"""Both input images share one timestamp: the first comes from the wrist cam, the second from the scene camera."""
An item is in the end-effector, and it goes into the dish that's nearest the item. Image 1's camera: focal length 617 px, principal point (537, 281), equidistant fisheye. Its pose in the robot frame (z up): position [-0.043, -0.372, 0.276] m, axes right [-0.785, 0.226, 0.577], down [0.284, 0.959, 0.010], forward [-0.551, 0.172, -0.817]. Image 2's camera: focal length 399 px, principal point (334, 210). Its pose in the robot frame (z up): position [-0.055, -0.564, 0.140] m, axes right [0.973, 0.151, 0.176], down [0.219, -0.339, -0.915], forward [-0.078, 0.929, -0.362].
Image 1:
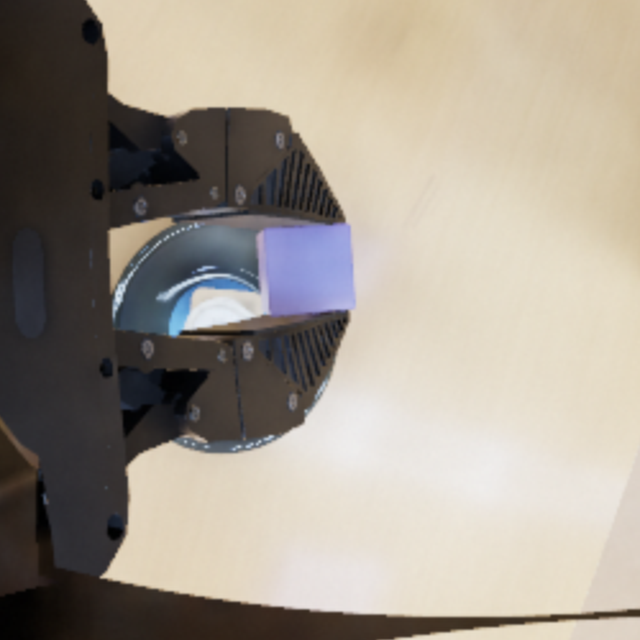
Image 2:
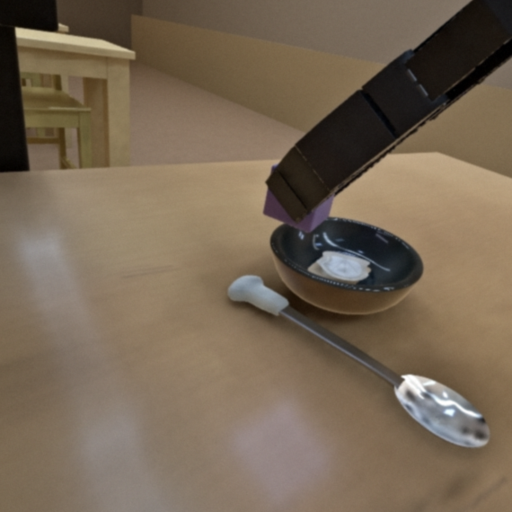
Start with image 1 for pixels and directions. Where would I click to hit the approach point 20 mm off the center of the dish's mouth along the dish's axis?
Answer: (231, 341)
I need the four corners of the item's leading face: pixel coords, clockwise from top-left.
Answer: (256, 233), (333, 229), (338, 305), (262, 312)
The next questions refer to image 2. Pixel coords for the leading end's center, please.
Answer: (296, 215)
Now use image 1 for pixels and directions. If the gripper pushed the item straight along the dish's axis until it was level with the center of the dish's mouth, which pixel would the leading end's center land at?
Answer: (286, 270)
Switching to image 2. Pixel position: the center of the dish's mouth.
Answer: (347, 246)
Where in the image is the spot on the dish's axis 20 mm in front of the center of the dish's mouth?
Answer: (353, 217)
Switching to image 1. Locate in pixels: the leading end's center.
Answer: (297, 270)
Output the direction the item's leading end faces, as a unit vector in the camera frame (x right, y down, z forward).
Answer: [-0.51, -0.01, 0.86]
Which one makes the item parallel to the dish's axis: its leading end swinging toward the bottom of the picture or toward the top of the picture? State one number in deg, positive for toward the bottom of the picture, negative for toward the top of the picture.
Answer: 0
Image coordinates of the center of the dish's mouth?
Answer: (225, 336)
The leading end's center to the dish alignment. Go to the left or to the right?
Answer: left
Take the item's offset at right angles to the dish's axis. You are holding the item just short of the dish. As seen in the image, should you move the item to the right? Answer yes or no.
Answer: No
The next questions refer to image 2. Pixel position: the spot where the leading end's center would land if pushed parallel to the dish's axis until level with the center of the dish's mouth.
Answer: (291, 247)
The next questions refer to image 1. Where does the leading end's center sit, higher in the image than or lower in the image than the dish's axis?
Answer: higher
